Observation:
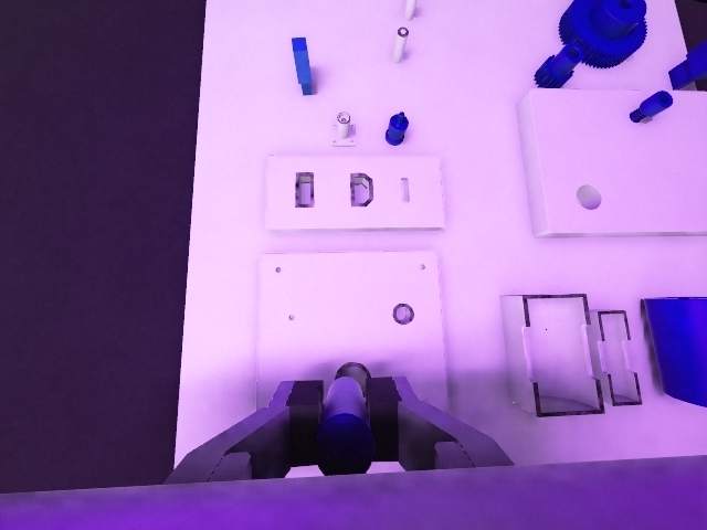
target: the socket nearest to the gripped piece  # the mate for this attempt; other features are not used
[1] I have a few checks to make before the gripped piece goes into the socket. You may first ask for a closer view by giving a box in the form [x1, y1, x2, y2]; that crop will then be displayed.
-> [230, 340, 420, 530]
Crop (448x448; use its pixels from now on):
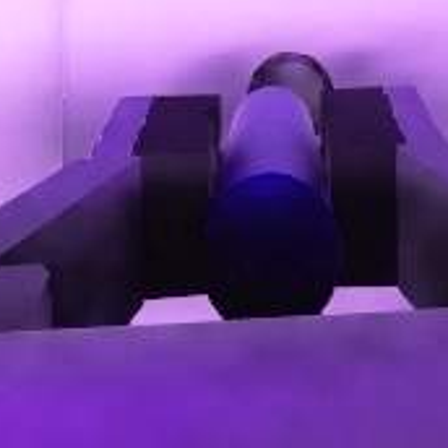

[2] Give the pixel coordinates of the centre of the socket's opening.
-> (291,98)

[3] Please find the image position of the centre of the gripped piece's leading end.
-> (272,128)

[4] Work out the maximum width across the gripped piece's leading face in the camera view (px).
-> 89 px

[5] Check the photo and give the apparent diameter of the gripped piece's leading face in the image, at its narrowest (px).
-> 79 px

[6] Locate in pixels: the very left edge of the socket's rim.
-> (256,102)

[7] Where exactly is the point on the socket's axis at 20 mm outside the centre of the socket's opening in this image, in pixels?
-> (295,133)

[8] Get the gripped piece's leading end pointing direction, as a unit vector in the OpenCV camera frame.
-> [-0.03, 0.26, 0.97]

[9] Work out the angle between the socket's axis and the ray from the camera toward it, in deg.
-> 19°

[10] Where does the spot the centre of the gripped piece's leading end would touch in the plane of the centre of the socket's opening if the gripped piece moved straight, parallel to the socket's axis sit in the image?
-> (270,79)

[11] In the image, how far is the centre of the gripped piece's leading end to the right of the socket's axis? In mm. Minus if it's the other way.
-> -5

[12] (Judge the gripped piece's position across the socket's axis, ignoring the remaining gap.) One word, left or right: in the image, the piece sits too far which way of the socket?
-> left

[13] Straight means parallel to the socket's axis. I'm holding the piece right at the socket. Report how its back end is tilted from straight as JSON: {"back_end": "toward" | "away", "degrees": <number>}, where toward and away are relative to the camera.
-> {"back_end": "toward", "degrees": 7}

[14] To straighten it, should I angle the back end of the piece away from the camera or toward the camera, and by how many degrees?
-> Away from the camera, 7 degrees

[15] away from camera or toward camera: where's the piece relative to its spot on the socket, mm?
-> toward camera, 5 mm

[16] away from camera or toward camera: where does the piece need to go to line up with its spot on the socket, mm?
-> away from camera, 5 mm

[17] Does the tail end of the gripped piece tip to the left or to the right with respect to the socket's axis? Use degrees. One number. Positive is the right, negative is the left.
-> 0
